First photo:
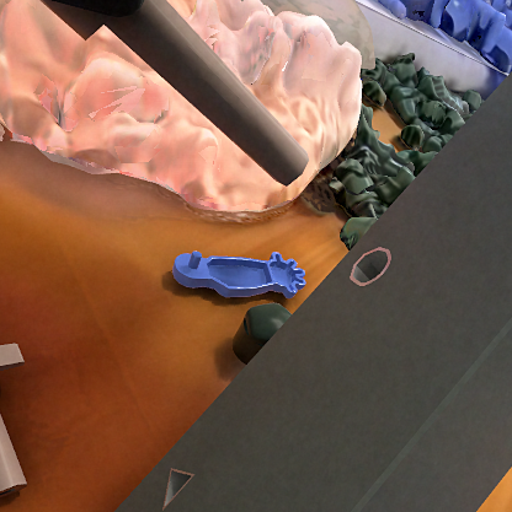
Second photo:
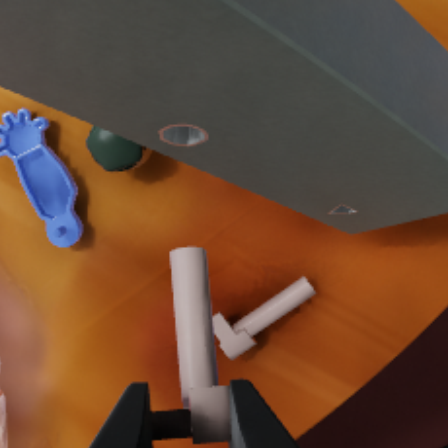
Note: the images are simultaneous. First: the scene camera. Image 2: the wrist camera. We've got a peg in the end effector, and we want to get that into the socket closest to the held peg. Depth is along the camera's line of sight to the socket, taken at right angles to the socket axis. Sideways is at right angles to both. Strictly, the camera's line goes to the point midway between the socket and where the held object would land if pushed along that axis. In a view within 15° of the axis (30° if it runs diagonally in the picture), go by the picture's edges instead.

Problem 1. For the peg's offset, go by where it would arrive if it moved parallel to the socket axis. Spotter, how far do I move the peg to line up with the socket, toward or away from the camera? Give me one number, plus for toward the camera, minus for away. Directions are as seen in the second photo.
-2.4 mm
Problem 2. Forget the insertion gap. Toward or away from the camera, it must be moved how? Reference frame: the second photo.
Away from the camera
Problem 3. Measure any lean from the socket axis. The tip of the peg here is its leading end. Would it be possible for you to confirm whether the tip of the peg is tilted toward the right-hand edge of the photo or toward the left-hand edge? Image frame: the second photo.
It is tilted toward the left-hand edge.
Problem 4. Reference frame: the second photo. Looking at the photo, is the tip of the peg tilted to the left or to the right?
To the left.
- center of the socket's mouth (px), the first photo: (370, 266)
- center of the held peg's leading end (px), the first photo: (292, 169)
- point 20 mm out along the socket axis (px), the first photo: (298, 184)
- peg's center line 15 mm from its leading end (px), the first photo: (198, 75)
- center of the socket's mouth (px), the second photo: (183, 135)
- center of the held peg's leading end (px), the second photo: (187, 251)
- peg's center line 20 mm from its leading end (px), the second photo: (197, 367)
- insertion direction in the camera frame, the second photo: [0.05, -0.94, 0.33]
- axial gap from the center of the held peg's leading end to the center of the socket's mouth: 23.1 mm
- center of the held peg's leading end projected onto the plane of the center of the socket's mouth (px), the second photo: (193, 130)
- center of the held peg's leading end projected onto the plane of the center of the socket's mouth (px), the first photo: (379, 269)
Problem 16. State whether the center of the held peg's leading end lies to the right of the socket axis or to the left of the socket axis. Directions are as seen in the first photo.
right
